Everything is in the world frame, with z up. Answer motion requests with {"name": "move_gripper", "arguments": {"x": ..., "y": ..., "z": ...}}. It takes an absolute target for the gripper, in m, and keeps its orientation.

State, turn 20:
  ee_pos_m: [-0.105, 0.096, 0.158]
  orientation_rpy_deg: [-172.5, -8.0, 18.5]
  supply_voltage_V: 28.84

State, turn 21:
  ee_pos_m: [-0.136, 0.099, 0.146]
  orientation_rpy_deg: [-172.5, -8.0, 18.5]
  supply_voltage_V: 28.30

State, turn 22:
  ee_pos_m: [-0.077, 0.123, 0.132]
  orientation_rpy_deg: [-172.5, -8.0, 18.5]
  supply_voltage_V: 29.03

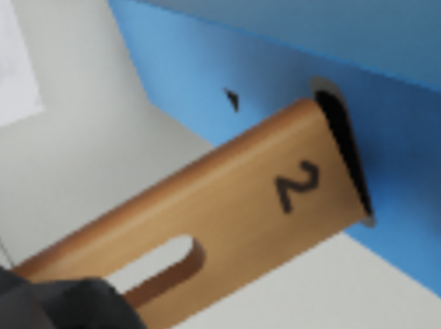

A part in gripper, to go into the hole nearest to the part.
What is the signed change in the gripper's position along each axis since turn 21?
[0.059, 0.024, -0.014]
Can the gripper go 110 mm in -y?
{"name": "move_gripper", "arguments": {"x": -0.077, "y": 0.013, "z": 0.132}}
